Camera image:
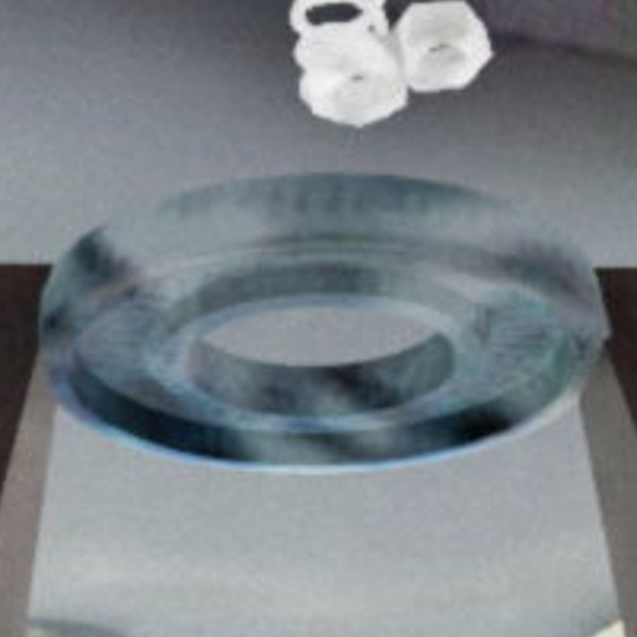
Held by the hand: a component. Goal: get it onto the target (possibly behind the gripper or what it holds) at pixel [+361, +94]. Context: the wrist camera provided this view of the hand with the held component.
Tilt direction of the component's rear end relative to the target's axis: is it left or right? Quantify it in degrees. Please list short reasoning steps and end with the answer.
Leading end at x=318, y=311
10 mm back along its center line: x=322, y=423
If it were straight, that would be at x=329, y=414
The difference has a component of 8.5 px left
At about 12.25 px/mm, that's 8.5 / 12.25 = 0.7 mm
Its rear end leans asin(0.7 / 10) = 4° that way, so its leading end points right
So: 4 degrees left

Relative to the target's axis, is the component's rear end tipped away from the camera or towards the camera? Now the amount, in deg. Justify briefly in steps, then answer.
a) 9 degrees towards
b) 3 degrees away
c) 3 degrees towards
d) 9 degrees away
Leading end at x=318, y=311
10 mm back along its center line: x=322, y=423
If it were straight, that would be at x=329, y=414
The difference has a component of 9.2 px away from the camera
At about 6.28 px/mm, that's 9.2 / 6.28 = 1.5 mm
Its rear end leans asin(1.5 / 10) = 9° that way, so its leading end points towards the camera
So: d

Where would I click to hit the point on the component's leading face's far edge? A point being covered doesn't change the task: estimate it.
x=338, y=414

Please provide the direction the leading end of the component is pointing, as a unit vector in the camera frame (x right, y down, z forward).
[0.00, -0.84, 0.55]

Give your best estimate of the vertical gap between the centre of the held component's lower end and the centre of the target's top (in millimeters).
23.1

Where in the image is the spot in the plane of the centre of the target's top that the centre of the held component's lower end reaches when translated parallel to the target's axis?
x=296, y=111
